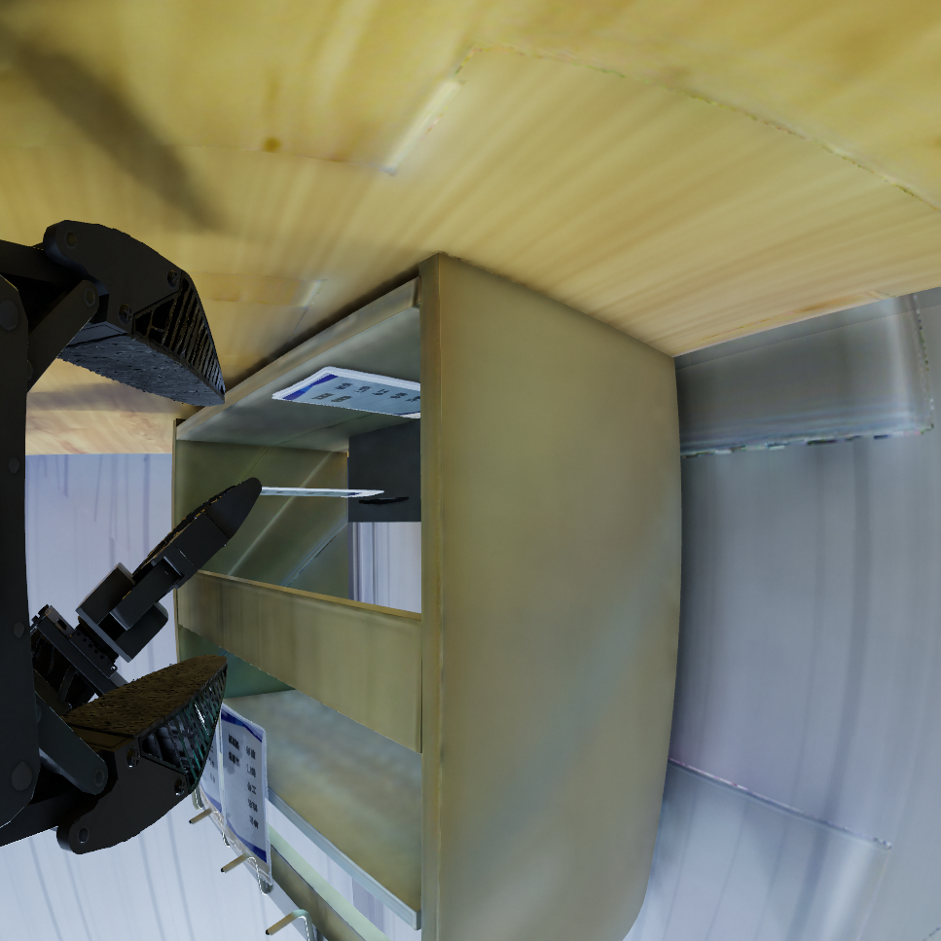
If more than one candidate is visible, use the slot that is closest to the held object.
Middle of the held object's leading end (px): (367, 494)
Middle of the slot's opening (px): (382, 501)
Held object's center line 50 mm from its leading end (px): (311, 493)
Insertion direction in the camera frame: [0.80, -0.02, 0.60]
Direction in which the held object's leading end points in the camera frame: [0.89, -0.01, 0.46]
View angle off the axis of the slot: 56 deg

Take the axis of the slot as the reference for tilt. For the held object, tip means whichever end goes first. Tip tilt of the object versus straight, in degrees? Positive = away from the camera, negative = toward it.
-9°

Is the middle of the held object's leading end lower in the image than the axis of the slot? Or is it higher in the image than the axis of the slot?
Higher

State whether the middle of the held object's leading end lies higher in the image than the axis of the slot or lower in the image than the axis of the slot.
Higher

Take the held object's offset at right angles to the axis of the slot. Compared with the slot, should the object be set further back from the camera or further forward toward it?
Further forward
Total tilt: 9 deg
